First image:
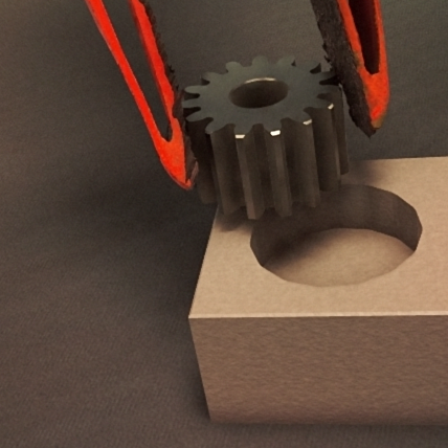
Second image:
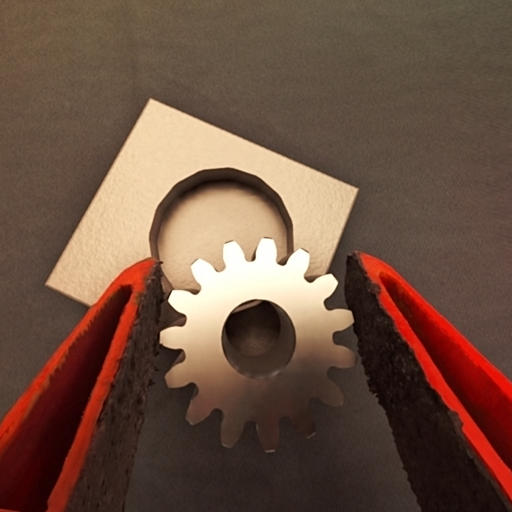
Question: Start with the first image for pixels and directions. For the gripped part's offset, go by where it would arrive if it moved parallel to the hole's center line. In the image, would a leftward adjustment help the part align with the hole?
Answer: No

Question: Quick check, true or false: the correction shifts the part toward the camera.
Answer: True

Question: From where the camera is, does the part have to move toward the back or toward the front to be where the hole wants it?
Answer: front
